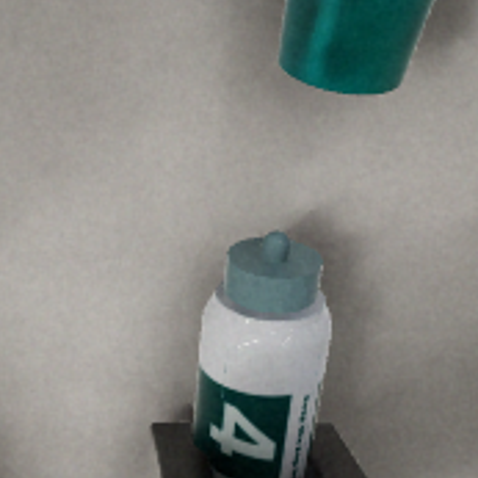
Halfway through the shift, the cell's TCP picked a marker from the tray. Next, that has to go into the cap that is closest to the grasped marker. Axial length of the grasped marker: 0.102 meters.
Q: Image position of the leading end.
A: (277, 231)
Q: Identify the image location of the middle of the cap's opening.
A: (339, 69)
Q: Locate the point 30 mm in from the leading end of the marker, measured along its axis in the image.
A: (253, 421)
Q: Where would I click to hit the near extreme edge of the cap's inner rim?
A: (334, 90)
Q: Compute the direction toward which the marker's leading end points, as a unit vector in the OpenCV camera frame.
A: [0.01, -0.85, -0.53]
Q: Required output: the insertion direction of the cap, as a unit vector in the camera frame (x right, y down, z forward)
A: [0.09, -0.78, -0.62]
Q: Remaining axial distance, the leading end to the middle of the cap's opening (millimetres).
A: 22.6 mm
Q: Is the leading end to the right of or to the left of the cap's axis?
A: Left
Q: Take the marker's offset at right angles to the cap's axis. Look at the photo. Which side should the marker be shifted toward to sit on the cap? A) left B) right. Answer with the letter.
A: B
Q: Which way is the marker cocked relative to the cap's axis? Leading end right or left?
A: Left
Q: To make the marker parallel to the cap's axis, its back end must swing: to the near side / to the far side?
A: Far side
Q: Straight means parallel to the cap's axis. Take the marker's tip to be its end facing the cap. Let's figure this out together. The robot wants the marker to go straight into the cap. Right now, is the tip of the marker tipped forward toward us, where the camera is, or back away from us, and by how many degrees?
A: Back away from us, 4.5 degrees.
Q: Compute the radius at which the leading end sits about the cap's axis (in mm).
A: 2.4 mm
